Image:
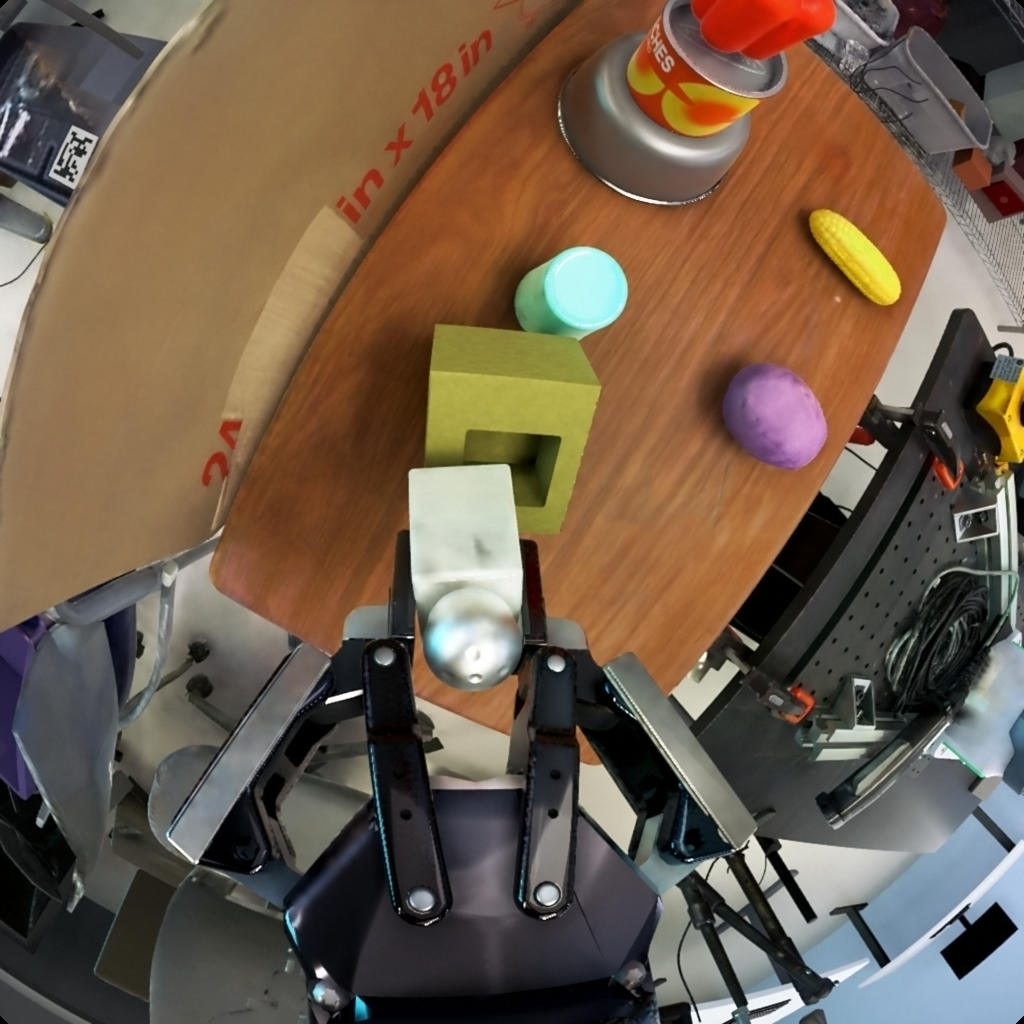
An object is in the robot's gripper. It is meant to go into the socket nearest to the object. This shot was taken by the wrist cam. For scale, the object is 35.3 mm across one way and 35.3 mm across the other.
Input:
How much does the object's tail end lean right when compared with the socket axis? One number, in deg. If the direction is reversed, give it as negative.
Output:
2
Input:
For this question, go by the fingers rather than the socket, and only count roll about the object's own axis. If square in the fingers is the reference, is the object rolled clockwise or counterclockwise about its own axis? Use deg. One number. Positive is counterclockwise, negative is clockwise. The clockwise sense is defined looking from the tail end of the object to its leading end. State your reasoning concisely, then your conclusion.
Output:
Across its leading end, its midline runs from (413, 511) to (509, 505)
Square in the fingers, that would run from (412, 505) to (508, 512)
So it's rolled about 9° counterclockwise
Answer: 9
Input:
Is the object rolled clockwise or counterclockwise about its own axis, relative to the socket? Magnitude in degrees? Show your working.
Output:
Across its leading end, its midline runs from (413, 511) to (509, 505)
Matched to the socket, that would run from (412, 506) to (508, 510)
So it's rolled about 7° counterclockwise
Answer: Counterclockwise, 7°
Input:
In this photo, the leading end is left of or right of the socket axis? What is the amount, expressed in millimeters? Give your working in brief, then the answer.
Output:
Leading end at (461, 508), socket at (508, 471)
Gap along the axis ≈ 17.8 mm
Pushed straight in, it lands at (460, 478)
Its miss has a component of 47.9 px left
Scale that way ≈ 2.56 px/mm
Offset = 47.9 / 2.56 = 18.7 mm
Answer: Left, 18.7 mm
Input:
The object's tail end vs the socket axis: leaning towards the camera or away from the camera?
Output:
Towards
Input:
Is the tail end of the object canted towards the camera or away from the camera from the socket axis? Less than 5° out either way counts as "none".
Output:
Towards
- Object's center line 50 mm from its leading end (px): (468, 599)
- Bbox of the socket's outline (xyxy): [458, 429, 562, 507]
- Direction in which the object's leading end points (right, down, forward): [-0.12, -0.52, 0.85]
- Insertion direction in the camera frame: [-0.09, -0.67, 0.73]
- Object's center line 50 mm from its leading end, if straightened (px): (464, 622)
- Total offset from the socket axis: 18.8 mm
